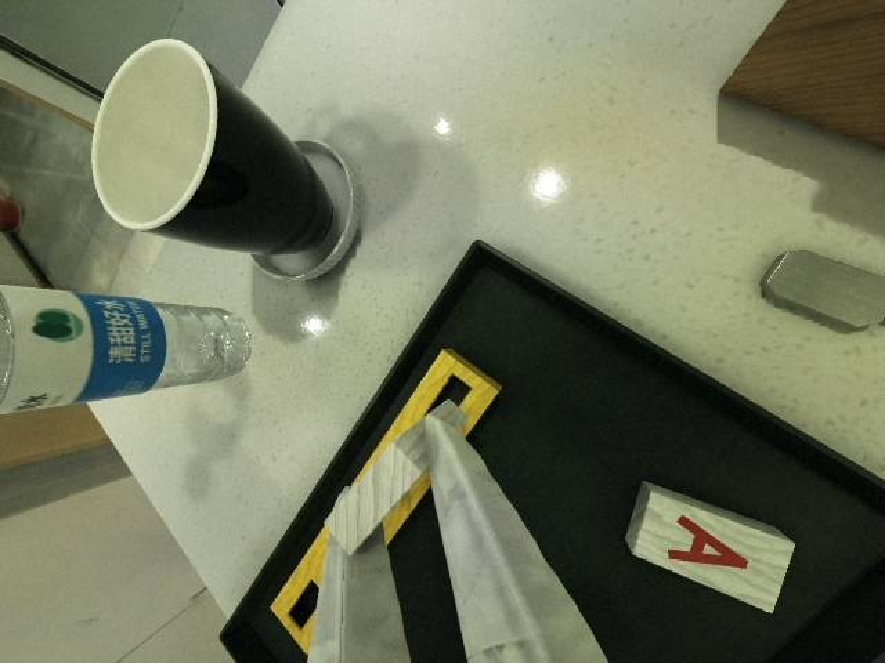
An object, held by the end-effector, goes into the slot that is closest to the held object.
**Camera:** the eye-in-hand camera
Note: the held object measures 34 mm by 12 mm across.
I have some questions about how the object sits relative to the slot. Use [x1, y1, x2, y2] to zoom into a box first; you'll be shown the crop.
[350, 340, 530, 520]
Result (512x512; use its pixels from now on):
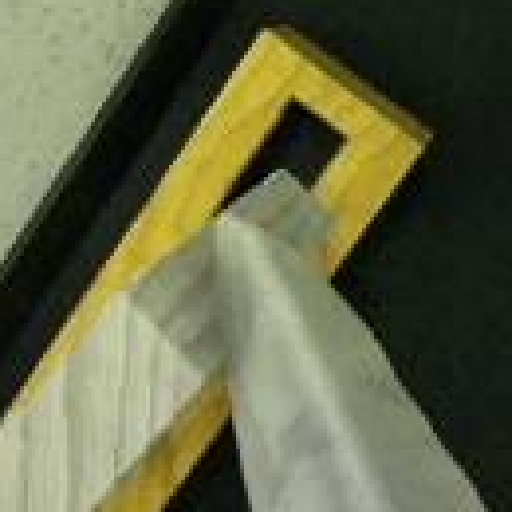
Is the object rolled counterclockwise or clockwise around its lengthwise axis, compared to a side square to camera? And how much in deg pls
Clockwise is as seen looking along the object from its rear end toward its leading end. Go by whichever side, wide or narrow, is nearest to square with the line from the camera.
4 degrees counterclockwise
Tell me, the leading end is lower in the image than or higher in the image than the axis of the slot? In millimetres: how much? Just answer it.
4.2 mm lower
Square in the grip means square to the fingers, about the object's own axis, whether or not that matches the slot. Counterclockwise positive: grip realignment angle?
-12°
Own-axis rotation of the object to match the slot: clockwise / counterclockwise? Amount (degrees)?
5 degrees counterclockwise
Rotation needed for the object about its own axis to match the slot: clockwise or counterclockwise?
Counterclockwise
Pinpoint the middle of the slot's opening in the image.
[270, 187]
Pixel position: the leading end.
[245, 269]
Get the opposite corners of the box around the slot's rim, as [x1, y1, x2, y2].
[197, 95, 348, 277]
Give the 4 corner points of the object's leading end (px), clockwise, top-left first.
[283, 165], [340, 219], [208, 370], [156, 315]
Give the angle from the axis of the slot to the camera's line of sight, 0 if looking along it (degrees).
22
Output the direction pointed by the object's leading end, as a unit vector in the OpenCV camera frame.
[0.30, 0.02, 0.95]
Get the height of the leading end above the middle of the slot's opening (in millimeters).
37.0
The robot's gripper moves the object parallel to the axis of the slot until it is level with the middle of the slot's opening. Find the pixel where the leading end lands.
[304, 210]
